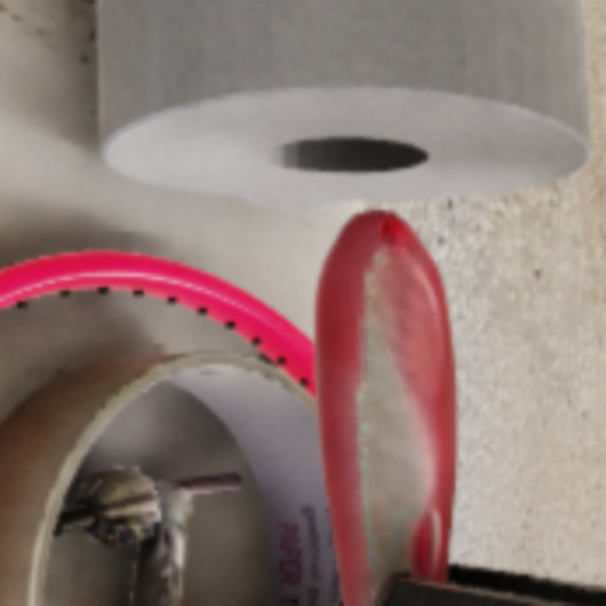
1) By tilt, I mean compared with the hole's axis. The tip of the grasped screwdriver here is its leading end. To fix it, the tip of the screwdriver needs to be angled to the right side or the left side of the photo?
It needs to be angled to the right side.
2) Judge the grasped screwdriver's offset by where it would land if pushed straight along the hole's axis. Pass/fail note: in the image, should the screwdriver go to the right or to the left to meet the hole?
To the left
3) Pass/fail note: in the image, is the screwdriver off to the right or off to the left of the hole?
Off to the right
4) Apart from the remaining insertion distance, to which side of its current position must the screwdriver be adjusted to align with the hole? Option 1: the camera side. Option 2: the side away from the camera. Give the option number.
2
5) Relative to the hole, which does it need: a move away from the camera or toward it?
away
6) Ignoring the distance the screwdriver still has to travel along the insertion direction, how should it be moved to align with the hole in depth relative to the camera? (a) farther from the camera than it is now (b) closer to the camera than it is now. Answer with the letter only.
a
